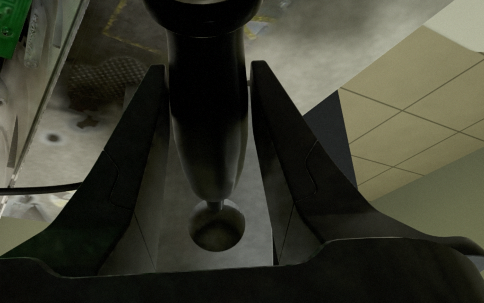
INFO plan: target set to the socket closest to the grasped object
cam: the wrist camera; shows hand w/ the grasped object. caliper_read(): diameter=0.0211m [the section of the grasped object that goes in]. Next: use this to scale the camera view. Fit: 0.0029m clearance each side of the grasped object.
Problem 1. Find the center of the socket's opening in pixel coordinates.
(216, 223)
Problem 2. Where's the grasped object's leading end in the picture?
(215, 204)
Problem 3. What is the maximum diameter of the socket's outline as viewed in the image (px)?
58
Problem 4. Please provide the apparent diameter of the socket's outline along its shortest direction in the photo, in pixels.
54
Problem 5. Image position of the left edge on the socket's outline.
(187, 225)
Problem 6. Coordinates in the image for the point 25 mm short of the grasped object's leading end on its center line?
(213, 180)
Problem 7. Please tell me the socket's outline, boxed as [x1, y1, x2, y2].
[187, 197, 245, 251]
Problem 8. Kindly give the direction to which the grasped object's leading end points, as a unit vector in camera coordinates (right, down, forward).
[-0.03, 0.47, 0.88]
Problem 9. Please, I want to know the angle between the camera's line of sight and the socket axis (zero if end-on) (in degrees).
20
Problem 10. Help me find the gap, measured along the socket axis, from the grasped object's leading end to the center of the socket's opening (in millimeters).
19
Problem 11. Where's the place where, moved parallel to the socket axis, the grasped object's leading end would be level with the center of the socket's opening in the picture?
(215, 219)
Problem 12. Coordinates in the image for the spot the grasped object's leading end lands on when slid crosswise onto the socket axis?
(216, 209)
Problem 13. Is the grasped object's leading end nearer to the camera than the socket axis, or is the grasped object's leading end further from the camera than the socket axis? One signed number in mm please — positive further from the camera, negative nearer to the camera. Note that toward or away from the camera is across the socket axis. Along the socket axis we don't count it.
+2
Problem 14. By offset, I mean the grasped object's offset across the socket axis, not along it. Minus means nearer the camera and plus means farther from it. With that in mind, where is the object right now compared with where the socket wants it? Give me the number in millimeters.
+2 mm
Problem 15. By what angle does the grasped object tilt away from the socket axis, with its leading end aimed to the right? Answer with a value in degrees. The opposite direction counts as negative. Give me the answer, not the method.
0
